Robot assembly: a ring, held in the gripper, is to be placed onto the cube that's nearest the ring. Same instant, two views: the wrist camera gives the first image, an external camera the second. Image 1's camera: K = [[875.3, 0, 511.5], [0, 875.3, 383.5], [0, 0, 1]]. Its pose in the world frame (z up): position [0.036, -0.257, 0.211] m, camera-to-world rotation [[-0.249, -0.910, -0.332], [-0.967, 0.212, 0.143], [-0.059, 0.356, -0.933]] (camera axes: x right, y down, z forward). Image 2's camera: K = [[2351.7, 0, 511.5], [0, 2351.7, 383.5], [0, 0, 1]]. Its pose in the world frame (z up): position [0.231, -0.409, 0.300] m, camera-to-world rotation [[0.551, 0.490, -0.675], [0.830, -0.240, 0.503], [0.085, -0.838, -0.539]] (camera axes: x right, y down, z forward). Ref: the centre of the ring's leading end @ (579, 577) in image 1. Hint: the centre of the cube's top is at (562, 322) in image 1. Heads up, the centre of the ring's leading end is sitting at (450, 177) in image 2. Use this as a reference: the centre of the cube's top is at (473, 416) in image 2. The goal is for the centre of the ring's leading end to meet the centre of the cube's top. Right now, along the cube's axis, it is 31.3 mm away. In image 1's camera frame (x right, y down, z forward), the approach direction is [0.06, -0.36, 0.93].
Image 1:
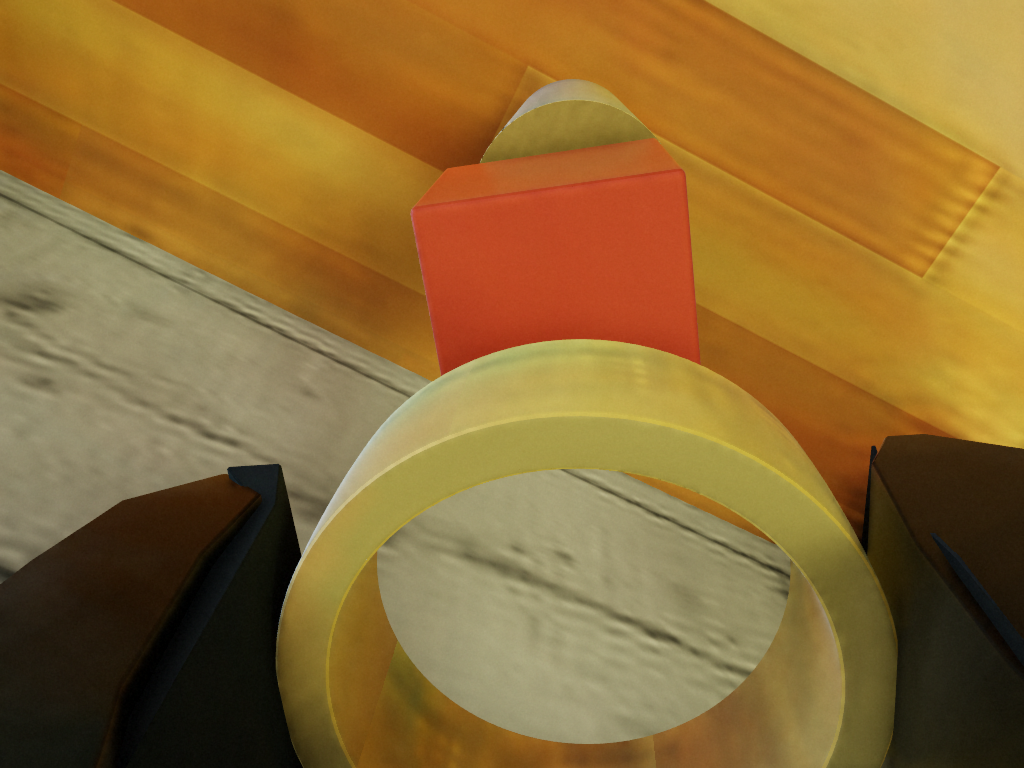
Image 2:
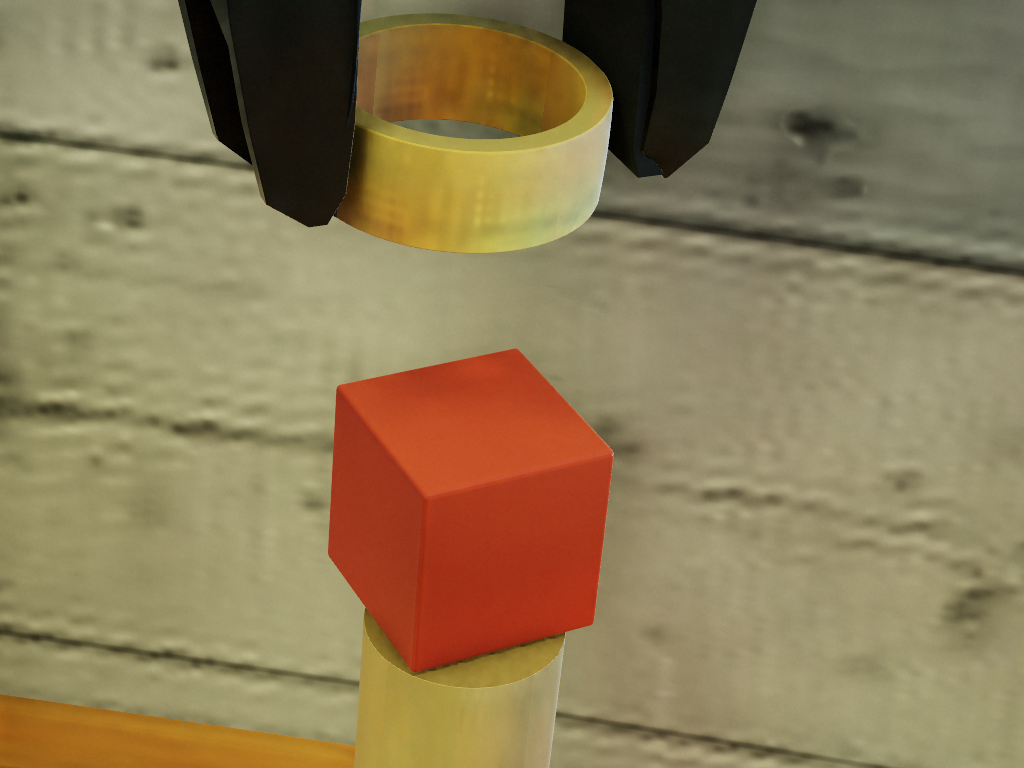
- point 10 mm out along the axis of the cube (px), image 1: (562, 351)
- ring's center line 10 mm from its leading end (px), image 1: (579, 655)
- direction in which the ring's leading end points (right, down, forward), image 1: [0.08, -0.34, 0.94]
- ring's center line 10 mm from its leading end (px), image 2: (457, 111)
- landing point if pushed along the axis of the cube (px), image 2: (435, 371)
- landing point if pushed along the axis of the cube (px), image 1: (576, 424)
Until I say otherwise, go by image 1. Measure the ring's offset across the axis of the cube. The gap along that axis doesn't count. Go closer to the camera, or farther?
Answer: Closer.
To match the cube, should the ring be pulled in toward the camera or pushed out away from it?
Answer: Pulled in
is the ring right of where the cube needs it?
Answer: yes
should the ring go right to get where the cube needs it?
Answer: no
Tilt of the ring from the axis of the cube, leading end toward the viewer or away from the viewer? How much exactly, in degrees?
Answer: away, 1.1 degrees
